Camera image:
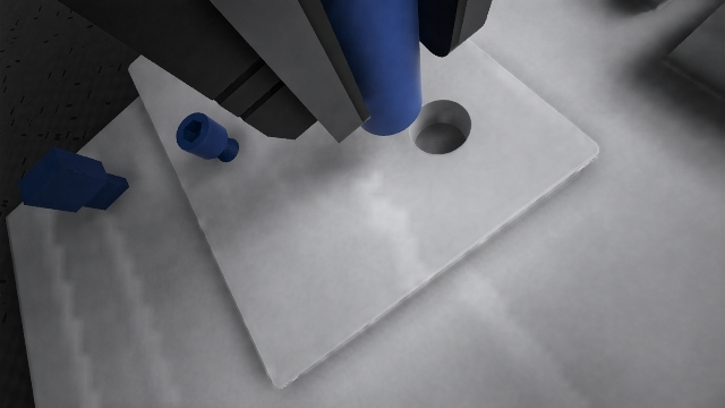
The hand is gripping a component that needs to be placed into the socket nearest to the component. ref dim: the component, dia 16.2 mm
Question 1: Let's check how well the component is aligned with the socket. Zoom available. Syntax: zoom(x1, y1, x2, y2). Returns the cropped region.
zoom(260, 0, 530, 270)
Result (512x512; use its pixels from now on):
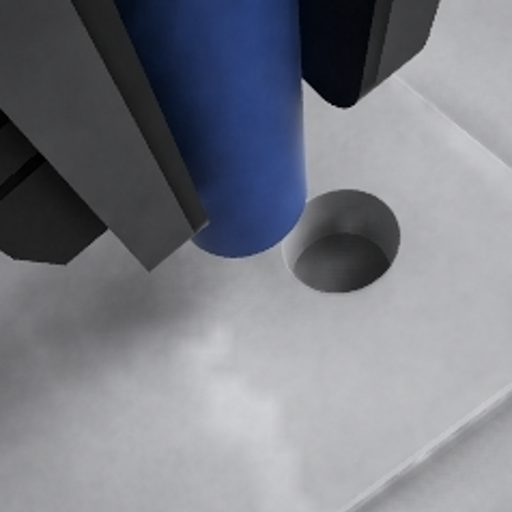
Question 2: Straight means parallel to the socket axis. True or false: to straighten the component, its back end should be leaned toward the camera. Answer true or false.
false
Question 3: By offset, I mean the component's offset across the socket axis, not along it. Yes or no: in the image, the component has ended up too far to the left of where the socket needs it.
Yes
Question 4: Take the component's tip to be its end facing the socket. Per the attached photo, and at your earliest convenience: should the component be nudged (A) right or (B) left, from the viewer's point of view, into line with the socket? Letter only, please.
A
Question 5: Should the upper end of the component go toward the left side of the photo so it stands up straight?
Yes
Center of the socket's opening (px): (339, 239)
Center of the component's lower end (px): (240, 197)
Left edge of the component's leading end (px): (177, 212)
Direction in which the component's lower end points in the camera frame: [0.24, 0.17, 0.96]
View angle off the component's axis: 31°
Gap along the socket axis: 18.0 mm
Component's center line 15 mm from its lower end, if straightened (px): (211, 111)
